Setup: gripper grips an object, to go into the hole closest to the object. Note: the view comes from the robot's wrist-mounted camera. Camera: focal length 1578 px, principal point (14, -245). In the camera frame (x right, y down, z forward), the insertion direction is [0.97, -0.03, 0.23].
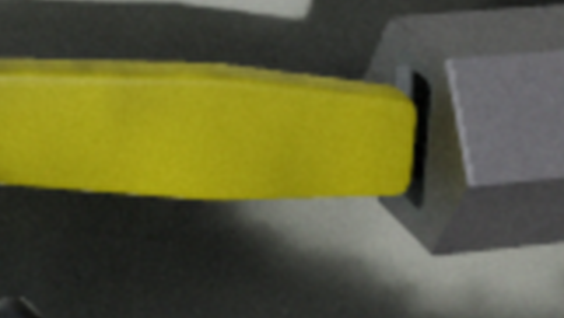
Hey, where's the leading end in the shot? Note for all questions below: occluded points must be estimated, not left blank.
(407, 141)
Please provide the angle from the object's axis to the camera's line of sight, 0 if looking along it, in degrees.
72 degrees
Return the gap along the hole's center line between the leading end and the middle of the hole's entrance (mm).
2.1 mm
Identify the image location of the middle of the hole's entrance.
(409, 134)
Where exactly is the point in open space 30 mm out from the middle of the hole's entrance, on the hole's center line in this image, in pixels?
(136, 158)
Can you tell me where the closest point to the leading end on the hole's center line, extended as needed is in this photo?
(391, 135)
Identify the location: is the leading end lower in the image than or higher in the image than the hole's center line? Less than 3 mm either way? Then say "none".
none
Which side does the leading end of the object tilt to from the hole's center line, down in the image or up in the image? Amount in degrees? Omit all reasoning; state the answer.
down, 8 degrees
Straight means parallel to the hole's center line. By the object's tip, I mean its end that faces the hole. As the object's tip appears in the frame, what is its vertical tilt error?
Tip tilted down
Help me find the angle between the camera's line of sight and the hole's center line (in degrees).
64 degrees
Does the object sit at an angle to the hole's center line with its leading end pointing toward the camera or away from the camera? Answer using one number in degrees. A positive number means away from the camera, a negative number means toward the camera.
-8
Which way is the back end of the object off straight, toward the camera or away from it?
Away from the camera, by 8°.
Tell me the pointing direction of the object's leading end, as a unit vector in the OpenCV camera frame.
[1.00, 0.07, 0.06]
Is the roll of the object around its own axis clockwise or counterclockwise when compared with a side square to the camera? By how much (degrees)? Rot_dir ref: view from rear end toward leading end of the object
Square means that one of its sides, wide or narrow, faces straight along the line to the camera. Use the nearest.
clockwise, 17 degrees
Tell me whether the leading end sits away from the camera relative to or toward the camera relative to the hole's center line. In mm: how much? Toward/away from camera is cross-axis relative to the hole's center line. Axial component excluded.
toward, 3.4 mm
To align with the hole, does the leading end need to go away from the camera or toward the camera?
away
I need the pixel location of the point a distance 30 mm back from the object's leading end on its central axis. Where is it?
(116, 125)
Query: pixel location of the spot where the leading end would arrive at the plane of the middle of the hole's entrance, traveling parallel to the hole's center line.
(425, 139)
